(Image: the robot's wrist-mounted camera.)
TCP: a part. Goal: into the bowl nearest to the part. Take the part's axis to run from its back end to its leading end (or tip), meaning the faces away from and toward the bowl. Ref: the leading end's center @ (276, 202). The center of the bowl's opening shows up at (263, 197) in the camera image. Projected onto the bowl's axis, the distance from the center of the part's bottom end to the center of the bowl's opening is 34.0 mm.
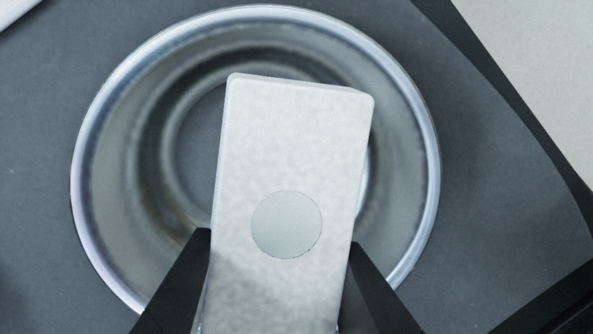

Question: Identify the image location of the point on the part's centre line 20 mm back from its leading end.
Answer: (284, 224)

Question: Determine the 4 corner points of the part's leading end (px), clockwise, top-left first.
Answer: (228, 70), (356, 88), (319, 318), (200, 310)

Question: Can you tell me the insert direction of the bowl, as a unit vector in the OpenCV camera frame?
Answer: [-0.10, -0.32, 0.94]

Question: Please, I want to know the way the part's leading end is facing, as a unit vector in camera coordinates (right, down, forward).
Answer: [-0.14, -0.22, 0.97]

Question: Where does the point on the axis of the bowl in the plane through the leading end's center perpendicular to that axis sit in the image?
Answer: (269, 240)

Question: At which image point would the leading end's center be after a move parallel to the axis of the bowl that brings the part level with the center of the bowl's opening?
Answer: (269, 164)

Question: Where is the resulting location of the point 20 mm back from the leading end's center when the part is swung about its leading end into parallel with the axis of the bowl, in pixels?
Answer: (282, 231)

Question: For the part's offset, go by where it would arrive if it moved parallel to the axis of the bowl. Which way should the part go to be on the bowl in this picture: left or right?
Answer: left

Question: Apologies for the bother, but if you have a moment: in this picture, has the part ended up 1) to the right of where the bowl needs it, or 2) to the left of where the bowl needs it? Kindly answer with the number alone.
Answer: 1

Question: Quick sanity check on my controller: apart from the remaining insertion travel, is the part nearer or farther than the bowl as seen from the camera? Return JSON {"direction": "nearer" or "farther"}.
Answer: {"direction": "nearer"}

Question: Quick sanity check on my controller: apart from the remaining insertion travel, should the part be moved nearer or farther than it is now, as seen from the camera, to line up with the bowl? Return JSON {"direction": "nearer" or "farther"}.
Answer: {"direction": "farther"}

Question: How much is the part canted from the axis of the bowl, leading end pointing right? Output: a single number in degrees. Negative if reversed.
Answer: -3

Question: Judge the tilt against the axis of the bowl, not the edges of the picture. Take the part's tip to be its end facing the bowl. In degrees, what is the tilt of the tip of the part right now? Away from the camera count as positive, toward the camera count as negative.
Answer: +5°

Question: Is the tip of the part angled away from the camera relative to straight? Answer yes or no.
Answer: yes
